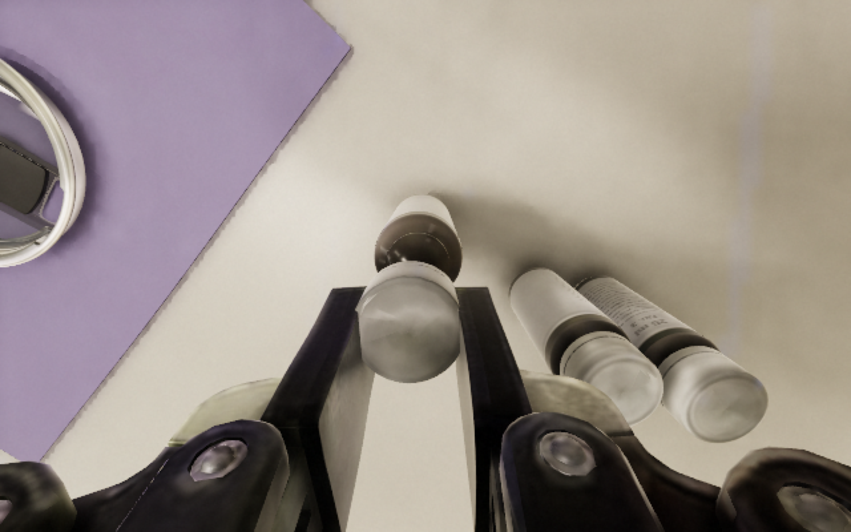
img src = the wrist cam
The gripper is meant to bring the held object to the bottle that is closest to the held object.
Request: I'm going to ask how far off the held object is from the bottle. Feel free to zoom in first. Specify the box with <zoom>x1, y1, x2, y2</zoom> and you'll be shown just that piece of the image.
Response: <zoom>310, 180, 520, 390</zoom>
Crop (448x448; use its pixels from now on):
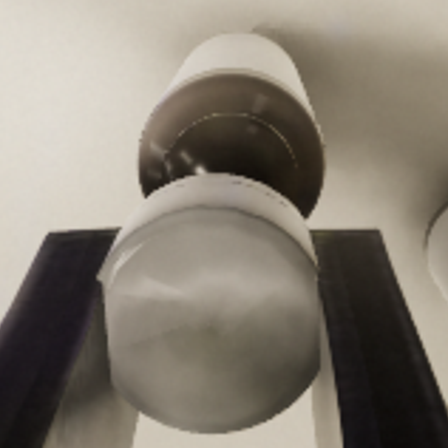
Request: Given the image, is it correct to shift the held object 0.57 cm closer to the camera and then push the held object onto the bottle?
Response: No. Tilt the held object's tail end 3° farther from the camera, pivoting on its leading end. Then make that move, and slide it straight on.
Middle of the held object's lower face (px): (216, 275)
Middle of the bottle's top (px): (229, 189)
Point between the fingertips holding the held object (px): (219, 316)
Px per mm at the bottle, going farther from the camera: 8.4
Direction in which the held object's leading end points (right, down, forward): [0.01, -0.22, 0.98]
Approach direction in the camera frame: [0.01, -0.27, 0.96]
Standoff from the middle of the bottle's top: 1.24 cm
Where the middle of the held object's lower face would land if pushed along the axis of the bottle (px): (221, 234)
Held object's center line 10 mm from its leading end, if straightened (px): (211, 318)
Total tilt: 3°
